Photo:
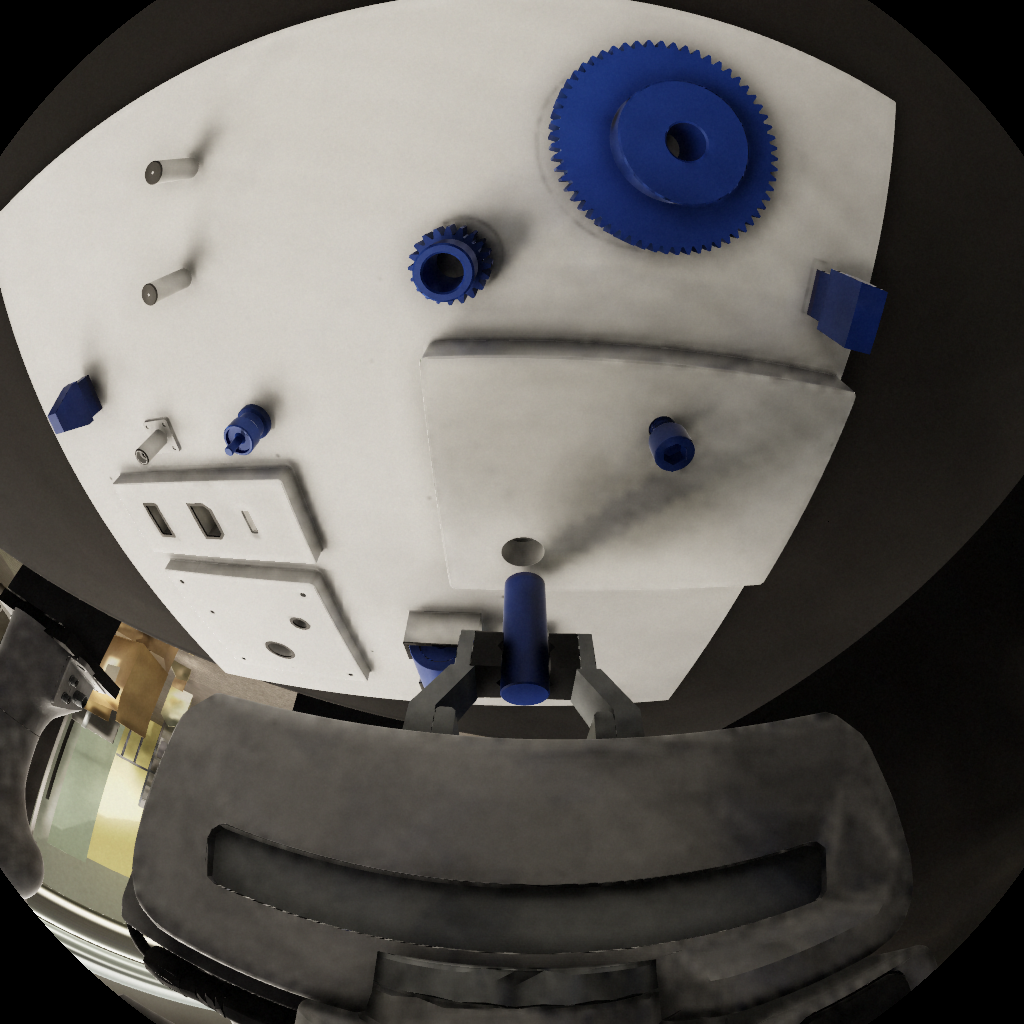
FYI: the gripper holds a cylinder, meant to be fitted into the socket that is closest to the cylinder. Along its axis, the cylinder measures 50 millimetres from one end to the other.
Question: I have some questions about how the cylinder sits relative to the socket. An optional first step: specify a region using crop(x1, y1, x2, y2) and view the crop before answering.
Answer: crop(400, 440, 660, 700)
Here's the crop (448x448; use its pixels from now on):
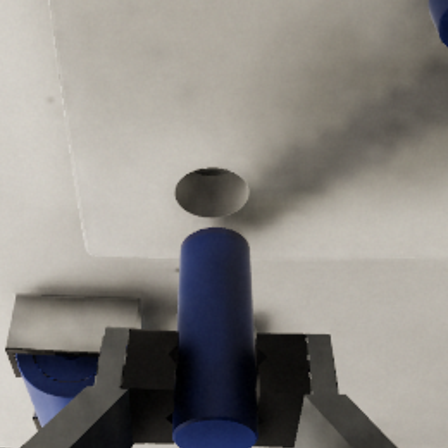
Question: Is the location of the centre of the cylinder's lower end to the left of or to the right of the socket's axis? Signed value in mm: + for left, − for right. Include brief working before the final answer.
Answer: Leading end at (215,250), socket at (211,194)
Gap along the axis ≈ 8.4 mm
Pushed straight in, it lands at (214,222)
Its miss has a component of 3.0 px right
Scale that way ≈ 4.26 px/mm
Offset = 3.0 / 4.26 = 0.7 mm
So: -0.7
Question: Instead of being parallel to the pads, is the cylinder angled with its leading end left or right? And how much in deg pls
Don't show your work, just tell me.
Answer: left, 1°
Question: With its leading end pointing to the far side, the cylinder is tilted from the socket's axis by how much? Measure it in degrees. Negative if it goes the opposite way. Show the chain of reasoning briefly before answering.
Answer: If it were straight, the cylinder would be seen about 52° from end-on
It's seen about 47° from end-on
Its back end leans 52 - 47 = 5° to the near side, so its leading end points to the far side
So: 5
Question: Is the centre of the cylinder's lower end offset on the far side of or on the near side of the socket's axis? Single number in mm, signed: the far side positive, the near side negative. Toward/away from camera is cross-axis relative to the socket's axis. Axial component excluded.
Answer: 10.3
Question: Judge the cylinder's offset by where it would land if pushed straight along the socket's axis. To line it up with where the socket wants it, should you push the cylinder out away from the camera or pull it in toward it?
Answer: Pull in
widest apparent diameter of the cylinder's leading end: 70 px
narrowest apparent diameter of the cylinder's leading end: 48 px
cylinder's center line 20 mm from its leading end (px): (215,317)
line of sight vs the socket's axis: 47°
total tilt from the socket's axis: 5°
